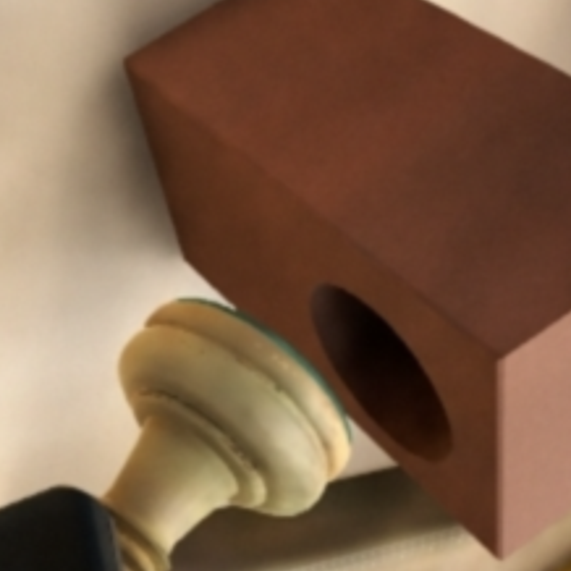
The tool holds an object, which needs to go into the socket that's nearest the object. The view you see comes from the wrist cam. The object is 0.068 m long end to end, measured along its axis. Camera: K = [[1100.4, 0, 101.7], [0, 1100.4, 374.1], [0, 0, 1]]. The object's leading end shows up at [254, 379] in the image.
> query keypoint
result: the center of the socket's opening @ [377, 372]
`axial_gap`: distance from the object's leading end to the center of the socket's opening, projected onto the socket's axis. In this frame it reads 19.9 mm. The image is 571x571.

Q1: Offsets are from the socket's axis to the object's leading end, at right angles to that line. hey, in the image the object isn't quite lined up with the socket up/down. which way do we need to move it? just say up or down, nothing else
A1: down
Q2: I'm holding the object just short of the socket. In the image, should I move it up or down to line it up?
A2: down
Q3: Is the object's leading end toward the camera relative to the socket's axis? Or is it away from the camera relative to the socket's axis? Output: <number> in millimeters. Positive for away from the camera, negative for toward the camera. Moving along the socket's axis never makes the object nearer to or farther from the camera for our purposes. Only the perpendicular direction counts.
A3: -19
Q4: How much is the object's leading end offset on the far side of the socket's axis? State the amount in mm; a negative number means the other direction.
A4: -19
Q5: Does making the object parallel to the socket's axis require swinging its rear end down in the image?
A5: no
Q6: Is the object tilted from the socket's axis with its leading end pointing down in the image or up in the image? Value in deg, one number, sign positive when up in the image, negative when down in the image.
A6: 15
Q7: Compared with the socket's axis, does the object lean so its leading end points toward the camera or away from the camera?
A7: away
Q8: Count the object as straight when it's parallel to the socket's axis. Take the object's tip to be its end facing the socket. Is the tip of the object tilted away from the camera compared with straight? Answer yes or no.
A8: yes
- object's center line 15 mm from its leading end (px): [176, 471]
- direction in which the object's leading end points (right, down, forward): [0.64, -0.70, 0.31]
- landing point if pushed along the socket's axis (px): [386, 291]
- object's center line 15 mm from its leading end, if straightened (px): [150, 448]
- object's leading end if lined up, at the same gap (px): [260, 451]
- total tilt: 17 degrees
